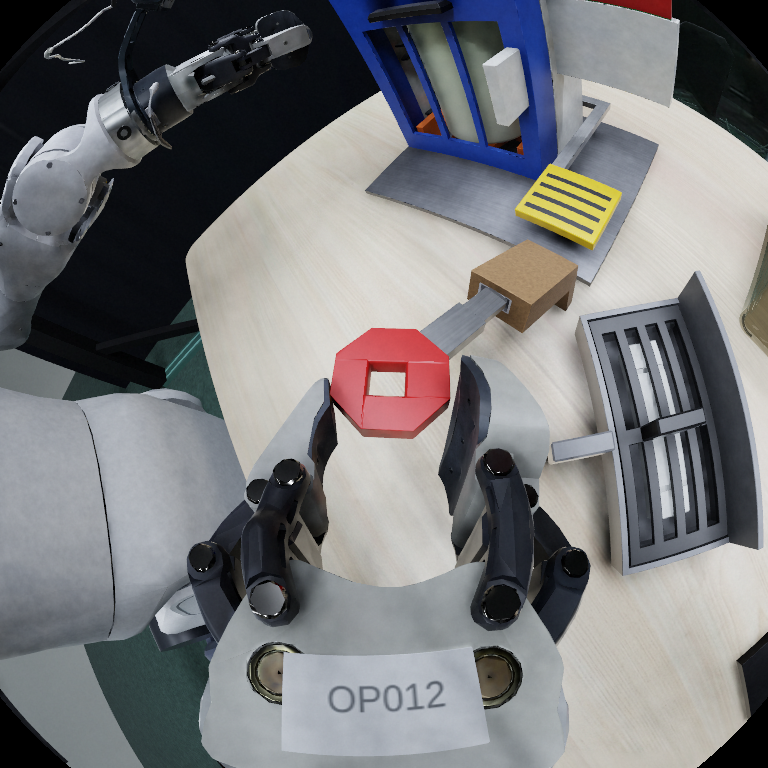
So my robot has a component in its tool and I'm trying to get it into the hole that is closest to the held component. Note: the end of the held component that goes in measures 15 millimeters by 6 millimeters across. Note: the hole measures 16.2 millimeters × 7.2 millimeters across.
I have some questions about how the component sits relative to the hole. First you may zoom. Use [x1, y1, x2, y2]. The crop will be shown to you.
[390, 200, 560, 370]
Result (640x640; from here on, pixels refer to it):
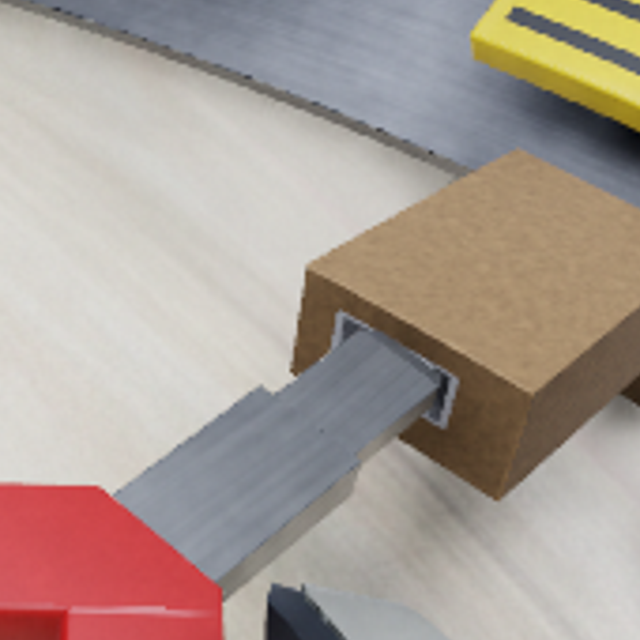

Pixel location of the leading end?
(410, 356)

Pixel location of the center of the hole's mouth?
(391, 368)

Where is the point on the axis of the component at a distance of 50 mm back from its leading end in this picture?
(112, 592)

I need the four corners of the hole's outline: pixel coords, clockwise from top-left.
(344, 315), (451, 377), (438, 423), (335, 361)

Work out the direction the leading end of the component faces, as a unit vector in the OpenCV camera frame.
[0.75, -0.59, 0.29]

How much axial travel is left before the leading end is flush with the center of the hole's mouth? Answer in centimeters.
0.20 cm

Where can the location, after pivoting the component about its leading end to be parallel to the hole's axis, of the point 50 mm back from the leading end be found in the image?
(120, 557)

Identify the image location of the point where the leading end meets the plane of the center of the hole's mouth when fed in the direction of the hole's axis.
(419, 350)

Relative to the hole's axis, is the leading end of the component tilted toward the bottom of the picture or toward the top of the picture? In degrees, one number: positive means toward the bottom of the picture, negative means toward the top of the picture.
-2.7

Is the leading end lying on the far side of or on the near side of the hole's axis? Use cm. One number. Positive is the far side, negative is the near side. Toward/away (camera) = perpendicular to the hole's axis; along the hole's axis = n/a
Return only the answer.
-0.56

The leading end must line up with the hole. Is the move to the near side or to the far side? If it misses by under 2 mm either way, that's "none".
far side

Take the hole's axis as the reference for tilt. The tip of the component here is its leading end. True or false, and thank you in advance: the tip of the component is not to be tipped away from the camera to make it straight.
False

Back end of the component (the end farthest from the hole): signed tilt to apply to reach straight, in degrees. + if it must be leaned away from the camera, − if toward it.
-6.5°

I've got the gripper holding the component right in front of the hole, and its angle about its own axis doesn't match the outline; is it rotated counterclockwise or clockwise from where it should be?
It's rotated 6.6° clockwise from where it should be.
